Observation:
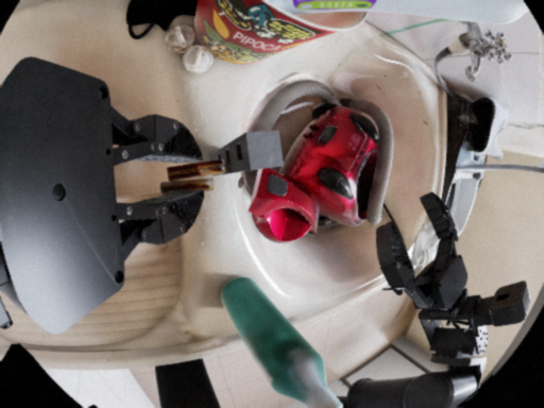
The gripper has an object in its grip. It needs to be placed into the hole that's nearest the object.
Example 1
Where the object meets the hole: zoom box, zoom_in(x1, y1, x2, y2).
zoom_in(150, 110, 260, 220)
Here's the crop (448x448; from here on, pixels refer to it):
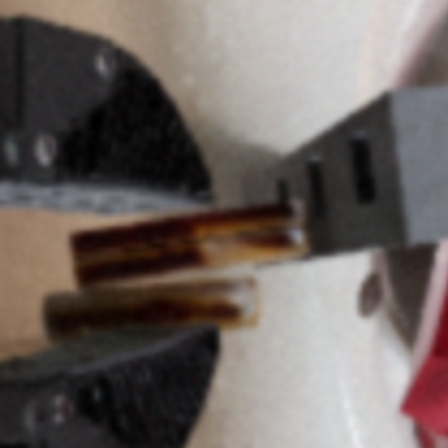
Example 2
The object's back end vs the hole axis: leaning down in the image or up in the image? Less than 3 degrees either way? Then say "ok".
ok
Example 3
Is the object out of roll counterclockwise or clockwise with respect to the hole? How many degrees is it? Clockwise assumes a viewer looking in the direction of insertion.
Can't tell exactly from this view: probably between 18 degrees clockwise and 21 degrees counterclockwise. A closer look or another angle would help.
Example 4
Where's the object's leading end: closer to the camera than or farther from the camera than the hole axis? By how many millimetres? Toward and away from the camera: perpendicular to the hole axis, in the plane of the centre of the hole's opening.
Can't tell exactly from this view: probably between 1.0 mm farther and 16.0 mm farther. A closer look or another angle would help.
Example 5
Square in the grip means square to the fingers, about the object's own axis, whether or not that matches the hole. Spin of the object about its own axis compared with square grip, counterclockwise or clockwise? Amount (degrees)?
Can't tell exactly from this view: somewhere between 12 degrees clockwise and 27 degrees counterclockwise. A closer look or another angle would help.
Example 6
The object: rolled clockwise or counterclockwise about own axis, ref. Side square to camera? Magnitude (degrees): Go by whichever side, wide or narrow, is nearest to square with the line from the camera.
Can't tell exactly from this view: somewhere between 23 degrees clockwise and 16 degrees counterclockwise. I'd look again from closer, or from another side.
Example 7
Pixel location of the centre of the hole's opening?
x=316, y=187
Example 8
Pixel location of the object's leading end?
x=302, y=228
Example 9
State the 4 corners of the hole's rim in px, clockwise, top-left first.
x=306, y=162, x=319, y=155, x=327, y=215, x=314, y=219
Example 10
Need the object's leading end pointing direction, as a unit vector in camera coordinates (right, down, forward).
[0.90, -0.17, 0.41]
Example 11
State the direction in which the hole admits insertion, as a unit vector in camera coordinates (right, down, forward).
[0.89, -0.18, 0.41]
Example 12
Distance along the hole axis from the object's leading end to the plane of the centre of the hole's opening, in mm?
2.5 mm
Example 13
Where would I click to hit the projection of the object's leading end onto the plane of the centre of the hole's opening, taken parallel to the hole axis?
x=312, y=227
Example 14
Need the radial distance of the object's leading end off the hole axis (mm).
11.5 mm
